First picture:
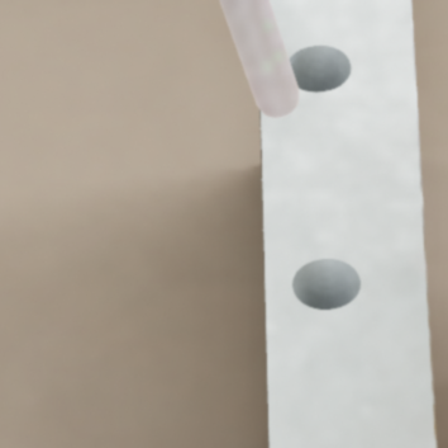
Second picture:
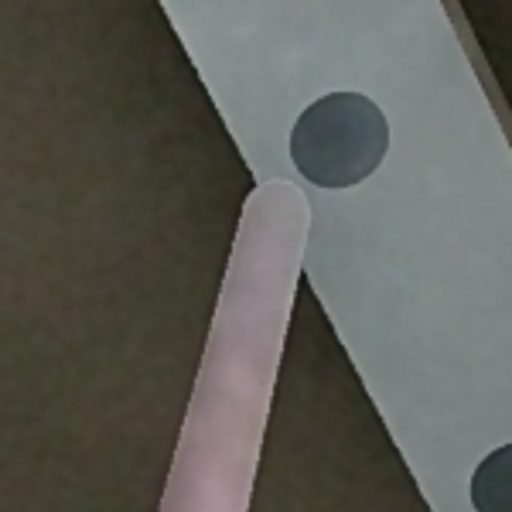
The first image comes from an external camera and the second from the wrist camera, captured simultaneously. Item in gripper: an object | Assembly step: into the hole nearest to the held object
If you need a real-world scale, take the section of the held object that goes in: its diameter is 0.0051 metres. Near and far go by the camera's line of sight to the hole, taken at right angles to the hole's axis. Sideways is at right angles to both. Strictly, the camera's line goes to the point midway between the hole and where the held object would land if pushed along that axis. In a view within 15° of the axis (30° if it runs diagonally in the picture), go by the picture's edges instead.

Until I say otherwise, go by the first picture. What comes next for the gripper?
Swing the object's back end 13° to the right and 6° nearer to the camera, pivoting on its leading end. Move the object 4 mm to the right and 8 mm nearer to the camera. Then guide it straight in.
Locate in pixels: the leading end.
(282, 110)
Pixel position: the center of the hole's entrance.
(326, 284)
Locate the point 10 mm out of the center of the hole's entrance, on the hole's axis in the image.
(325, 222)
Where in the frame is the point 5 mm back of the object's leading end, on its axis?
(270, 75)
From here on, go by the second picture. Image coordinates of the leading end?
(280, 202)
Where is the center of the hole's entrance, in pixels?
(339, 140)
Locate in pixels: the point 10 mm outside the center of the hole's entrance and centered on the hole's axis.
(359, 199)
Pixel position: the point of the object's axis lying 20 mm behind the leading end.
(246, 339)
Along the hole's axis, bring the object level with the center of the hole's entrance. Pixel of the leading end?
(244, 83)
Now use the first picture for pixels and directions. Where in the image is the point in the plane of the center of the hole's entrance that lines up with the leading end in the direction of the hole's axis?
(286, 234)
